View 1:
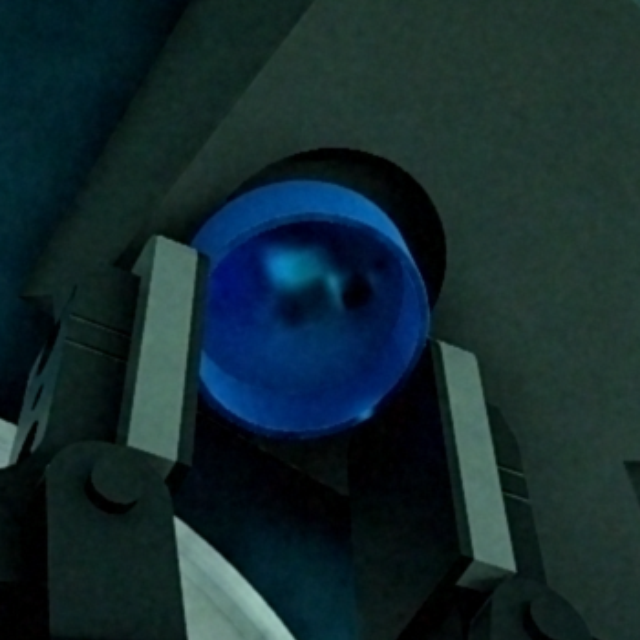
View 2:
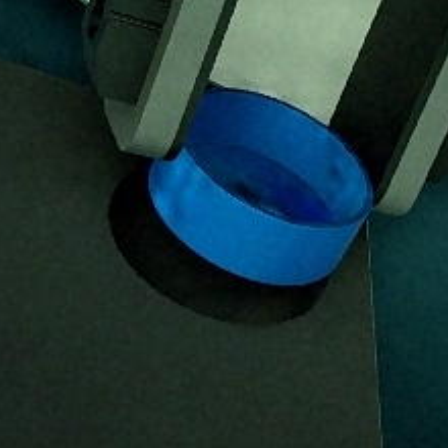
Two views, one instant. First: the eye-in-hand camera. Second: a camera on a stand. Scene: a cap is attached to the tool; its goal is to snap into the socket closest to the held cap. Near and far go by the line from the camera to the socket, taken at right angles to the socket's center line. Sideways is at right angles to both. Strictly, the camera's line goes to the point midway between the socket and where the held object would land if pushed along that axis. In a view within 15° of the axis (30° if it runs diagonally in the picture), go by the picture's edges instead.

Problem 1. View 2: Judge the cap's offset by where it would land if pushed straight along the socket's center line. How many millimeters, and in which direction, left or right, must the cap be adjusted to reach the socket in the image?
1.6 mm, left
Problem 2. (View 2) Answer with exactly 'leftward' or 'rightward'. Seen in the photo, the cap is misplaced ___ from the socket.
rightward
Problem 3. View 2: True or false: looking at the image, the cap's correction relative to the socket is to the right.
False
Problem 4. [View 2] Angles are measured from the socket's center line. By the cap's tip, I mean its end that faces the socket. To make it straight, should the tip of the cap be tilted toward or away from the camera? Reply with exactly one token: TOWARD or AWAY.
AWAY
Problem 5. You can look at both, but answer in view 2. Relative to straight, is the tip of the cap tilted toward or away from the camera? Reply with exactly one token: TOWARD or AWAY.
TOWARD
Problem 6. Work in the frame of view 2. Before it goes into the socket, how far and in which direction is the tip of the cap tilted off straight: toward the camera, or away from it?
3° toward the camera
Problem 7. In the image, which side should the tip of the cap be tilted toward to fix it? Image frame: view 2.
Right
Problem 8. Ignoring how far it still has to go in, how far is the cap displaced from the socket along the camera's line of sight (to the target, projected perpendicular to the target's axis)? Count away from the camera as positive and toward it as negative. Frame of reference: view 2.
+4.3 mm
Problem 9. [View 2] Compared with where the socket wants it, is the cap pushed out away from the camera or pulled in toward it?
Pushed out
